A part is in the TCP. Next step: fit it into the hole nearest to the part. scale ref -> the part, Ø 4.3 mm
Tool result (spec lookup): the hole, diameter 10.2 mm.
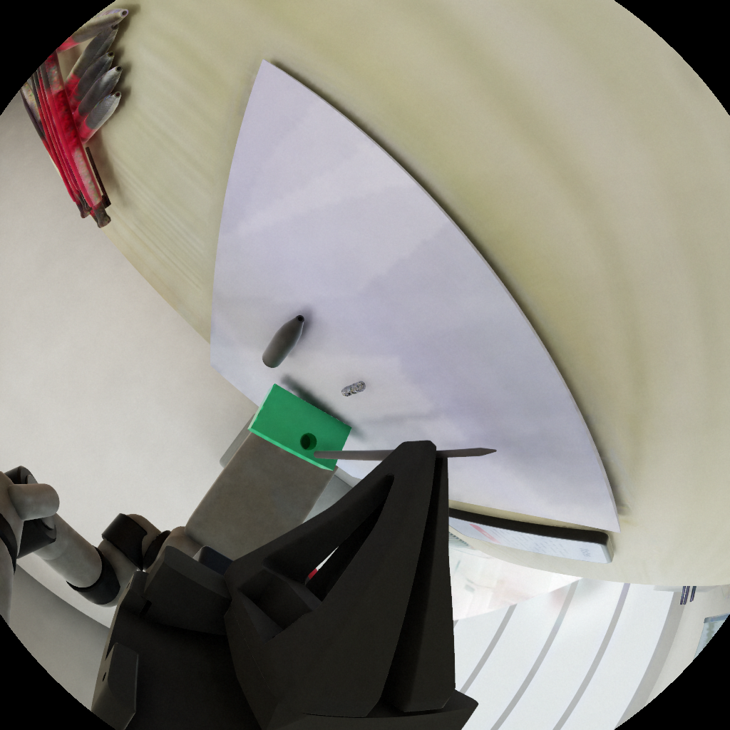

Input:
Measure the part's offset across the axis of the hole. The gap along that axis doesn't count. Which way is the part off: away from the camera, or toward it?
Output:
away

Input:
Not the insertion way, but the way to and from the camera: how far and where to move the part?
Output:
2.3 mm closer to the camera

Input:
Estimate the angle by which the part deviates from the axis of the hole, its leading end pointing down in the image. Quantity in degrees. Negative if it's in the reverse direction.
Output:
1

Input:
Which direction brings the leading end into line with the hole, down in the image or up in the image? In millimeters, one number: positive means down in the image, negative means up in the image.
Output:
-7.1

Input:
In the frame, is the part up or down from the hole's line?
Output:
It's down from the line in the frame.

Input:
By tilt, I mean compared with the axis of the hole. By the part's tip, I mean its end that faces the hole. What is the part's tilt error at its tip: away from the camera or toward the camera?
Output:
The tip is off by 6° toward the camera.

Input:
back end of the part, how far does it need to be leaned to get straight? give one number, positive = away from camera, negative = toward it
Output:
-6°
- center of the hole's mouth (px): [308, 441]
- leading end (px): [317, 454]
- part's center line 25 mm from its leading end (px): [338, 454]
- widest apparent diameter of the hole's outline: 17 px
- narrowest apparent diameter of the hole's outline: 16 px
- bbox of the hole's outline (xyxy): [300, 433, 316, 450]
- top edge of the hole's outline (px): [308, 432]
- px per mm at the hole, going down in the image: 1.7
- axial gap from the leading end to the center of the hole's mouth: 9.4 mm
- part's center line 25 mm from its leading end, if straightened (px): [333, 455]
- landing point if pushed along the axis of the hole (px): [312, 453]
